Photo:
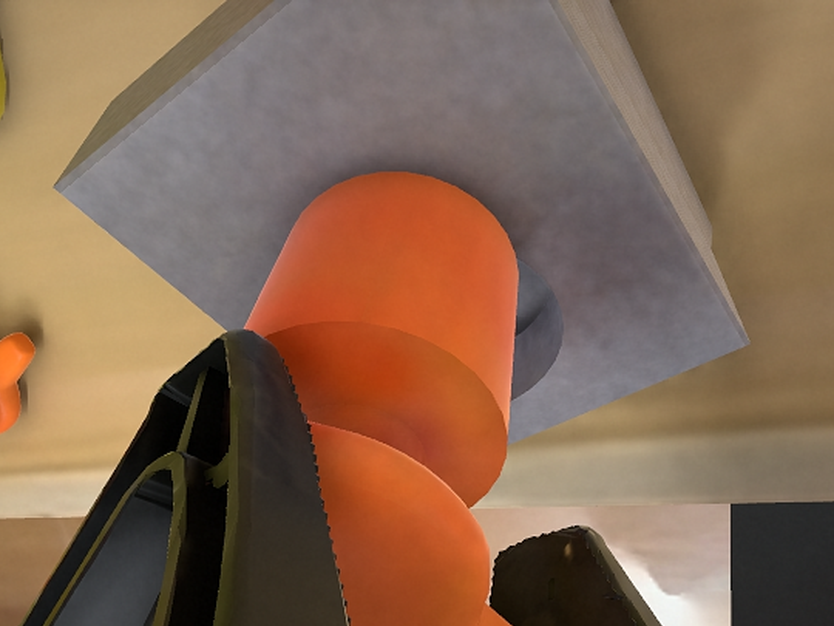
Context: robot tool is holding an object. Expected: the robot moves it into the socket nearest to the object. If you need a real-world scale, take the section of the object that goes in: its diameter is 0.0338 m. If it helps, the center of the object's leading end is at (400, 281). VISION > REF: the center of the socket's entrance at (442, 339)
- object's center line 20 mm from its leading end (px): (382, 372)
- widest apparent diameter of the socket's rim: 241 px
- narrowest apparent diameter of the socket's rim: 176 px
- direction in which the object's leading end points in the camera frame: [0.08, -0.64, 0.76]
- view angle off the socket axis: 43.0 deg
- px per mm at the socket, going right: 6.4
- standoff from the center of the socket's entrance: 2.4 mm
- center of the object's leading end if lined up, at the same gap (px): (442, 350)
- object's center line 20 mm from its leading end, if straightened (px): (393, 383)
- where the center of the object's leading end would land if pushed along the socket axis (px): (401, 270)
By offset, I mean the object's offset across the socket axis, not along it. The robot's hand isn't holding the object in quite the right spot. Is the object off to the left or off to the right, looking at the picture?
It's off to the left.
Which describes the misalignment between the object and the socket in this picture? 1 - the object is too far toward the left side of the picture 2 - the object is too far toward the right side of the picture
1
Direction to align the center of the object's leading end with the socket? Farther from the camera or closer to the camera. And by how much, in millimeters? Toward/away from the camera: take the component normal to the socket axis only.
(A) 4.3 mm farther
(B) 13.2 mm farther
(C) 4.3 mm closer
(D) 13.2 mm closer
B
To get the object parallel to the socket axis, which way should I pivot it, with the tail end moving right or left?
right
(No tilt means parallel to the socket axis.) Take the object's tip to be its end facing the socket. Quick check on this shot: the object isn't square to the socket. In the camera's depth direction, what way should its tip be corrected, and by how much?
Toward the camera, 5.0°
